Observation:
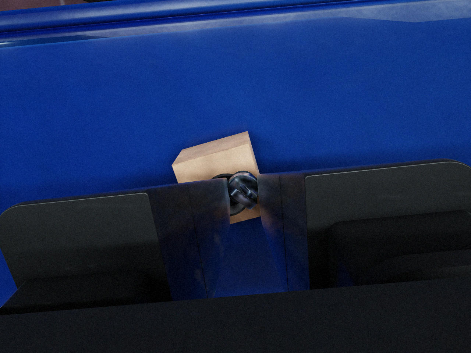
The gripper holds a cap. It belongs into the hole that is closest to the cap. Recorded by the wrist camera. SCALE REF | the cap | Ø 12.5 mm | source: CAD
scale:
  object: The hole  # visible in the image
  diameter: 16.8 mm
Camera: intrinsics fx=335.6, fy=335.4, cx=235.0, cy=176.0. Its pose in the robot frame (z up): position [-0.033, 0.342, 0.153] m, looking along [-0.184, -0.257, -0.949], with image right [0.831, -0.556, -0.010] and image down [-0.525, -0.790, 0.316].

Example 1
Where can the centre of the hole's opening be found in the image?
[226, 195]

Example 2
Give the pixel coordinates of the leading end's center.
[242, 181]

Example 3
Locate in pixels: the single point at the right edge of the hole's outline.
[247, 196]

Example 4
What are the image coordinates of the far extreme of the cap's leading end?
[242, 192]

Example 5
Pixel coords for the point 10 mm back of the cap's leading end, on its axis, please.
[243, 195]

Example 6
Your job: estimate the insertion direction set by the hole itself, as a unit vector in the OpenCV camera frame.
[0.01, -0.32, 0.95]

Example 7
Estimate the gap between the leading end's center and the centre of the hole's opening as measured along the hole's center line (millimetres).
2.0 mm

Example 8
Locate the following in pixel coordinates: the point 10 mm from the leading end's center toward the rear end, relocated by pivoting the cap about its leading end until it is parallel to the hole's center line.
[243, 190]

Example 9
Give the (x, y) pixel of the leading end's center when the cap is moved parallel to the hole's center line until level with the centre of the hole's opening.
[242, 180]

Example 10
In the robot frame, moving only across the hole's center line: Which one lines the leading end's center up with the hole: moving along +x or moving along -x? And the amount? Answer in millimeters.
-x, 9.0 mm

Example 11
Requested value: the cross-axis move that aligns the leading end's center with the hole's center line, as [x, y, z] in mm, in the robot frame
[-9.0, -1.8, 0.0]

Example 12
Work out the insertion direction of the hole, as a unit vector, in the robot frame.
[0.00, 0.00, -1.00]

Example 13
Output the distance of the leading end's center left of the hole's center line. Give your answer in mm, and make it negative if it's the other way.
-6.2

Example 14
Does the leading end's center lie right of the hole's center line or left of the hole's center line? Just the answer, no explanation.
right

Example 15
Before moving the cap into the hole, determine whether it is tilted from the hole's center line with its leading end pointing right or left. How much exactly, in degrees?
left, 1°

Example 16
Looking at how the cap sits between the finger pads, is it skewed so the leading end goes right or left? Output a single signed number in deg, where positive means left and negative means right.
0

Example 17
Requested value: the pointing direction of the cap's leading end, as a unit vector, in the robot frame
[0.09, 0.14, -0.99]

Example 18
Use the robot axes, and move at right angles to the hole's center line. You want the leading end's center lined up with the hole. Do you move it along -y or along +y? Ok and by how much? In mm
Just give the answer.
-y, 1.8 mm

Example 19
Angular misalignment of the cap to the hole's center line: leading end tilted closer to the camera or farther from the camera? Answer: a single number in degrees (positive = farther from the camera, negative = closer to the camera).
-10

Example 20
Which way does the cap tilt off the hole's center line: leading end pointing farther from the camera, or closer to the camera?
closer

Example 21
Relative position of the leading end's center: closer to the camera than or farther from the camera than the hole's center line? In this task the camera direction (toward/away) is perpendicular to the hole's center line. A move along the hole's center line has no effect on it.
closer

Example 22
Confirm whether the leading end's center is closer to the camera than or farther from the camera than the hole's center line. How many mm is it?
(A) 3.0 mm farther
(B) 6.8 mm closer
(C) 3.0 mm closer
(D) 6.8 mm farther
B
